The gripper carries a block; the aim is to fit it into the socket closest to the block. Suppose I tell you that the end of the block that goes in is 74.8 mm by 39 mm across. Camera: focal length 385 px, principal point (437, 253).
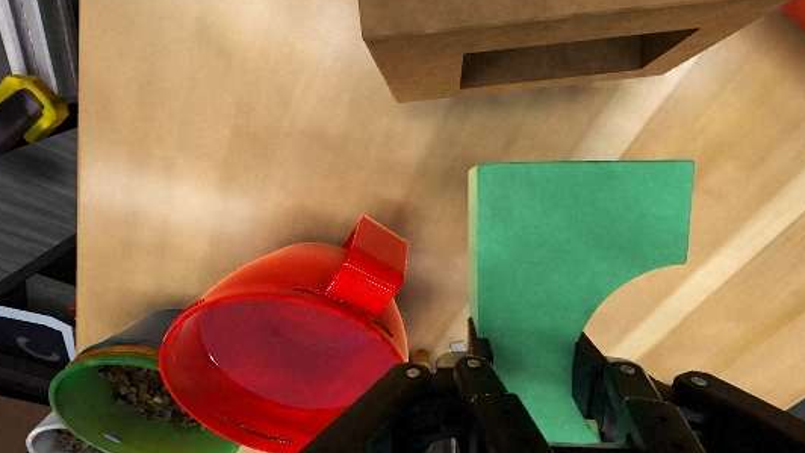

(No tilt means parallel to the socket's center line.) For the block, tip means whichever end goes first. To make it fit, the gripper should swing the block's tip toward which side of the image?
Left
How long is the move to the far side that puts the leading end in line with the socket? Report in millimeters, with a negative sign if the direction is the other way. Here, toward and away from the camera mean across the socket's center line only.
-1.8
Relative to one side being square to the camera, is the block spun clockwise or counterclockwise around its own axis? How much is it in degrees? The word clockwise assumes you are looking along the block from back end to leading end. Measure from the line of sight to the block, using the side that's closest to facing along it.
Clockwise, 18.5°
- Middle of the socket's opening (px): (562, 62)
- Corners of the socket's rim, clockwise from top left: (463, 53), (702, 27), (639, 70), (459, 89)
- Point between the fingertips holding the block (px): (519, 339)
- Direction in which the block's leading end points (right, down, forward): [-0.02, -0.99, -0.15]
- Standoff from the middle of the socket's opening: 36.8 mm
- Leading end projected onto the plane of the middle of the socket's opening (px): (563, 64)
